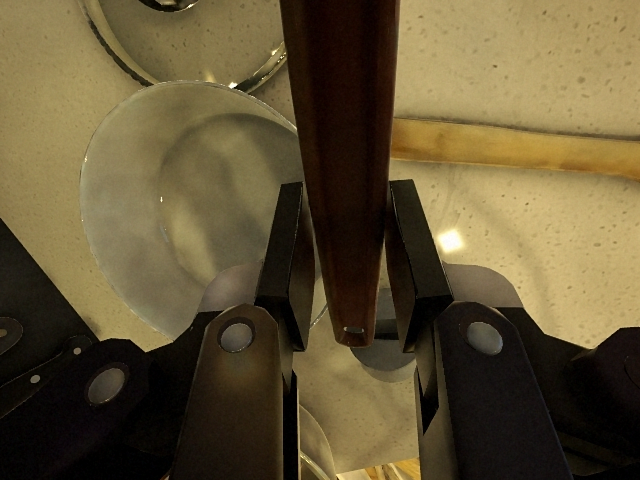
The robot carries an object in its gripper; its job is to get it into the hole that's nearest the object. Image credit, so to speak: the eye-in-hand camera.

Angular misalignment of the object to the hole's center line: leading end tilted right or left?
left
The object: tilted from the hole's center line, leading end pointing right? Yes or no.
no
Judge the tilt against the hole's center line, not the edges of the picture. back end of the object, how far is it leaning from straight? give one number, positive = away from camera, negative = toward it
-4°
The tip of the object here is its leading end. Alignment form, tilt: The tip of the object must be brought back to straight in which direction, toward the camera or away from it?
The tip must be brought back 4° toward the camera.
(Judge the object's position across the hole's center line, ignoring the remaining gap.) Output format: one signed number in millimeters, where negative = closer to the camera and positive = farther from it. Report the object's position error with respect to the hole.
-5.1
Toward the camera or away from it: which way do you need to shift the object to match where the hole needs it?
Away
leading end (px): (354, 341)
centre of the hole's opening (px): (384, 329)
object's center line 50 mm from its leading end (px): (353, 301)
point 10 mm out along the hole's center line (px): (382, 323)
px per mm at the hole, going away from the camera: 1.7
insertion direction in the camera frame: [0.28, 0.59, 0.76]
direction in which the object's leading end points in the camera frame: [0.10, 0.61, 0.79]
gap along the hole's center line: 14.3 mm
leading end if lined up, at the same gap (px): (381, 320)
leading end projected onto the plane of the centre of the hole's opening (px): (359, 349)
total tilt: 10°
